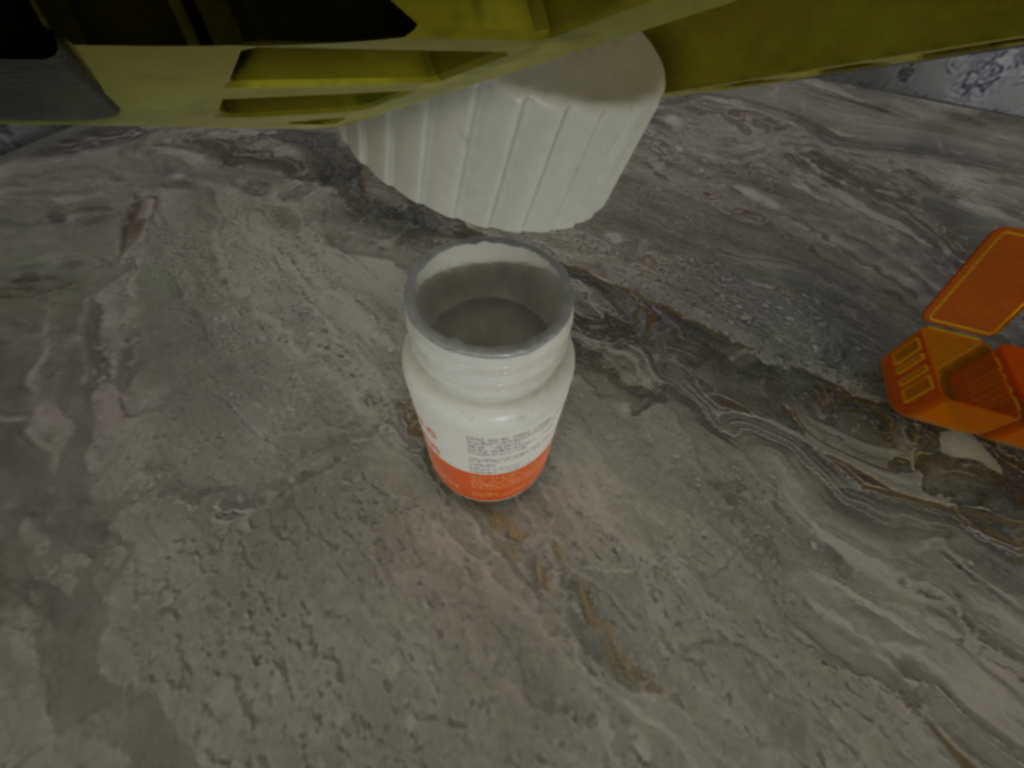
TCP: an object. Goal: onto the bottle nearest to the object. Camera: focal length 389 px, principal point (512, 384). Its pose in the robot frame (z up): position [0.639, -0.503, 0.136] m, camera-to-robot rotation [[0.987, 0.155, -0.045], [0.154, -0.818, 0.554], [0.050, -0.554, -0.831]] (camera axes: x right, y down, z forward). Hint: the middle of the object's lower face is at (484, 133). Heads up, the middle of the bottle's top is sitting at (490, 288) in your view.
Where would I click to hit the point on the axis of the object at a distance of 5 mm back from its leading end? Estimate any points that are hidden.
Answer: (492, 96)
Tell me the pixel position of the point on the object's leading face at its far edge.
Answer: (486, 66)
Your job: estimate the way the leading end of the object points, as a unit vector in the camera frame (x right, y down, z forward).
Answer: [-0.28, 0.47, 0.83]
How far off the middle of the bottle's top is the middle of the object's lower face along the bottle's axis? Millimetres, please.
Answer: 28.7 mm
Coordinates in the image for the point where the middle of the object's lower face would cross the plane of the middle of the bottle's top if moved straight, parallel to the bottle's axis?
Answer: (485, 282)
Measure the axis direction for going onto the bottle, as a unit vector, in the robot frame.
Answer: [0.00, 0.00, -1.00]
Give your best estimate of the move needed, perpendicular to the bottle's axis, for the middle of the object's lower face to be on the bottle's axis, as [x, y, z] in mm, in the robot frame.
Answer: [1.2, -1.5, 0.0]
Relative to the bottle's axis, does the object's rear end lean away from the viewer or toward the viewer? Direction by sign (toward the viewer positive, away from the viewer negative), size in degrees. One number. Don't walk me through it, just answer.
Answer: 5
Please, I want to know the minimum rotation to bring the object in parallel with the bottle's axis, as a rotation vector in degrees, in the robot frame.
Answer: [-2, -14, 0]
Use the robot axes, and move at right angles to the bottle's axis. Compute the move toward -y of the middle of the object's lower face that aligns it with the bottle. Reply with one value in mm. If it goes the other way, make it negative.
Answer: 1.5
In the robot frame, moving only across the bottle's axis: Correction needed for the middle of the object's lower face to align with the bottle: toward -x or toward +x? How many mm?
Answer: +x, 1.2 mm
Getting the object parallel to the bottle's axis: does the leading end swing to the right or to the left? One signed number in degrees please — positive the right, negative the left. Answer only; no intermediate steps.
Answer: 13
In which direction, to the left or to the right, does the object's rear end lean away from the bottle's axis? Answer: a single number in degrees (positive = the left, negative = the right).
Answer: -13
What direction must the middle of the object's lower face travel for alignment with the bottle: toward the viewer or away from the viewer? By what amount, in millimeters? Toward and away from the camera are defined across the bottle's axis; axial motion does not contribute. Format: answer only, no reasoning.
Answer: toward, 1.7 mm
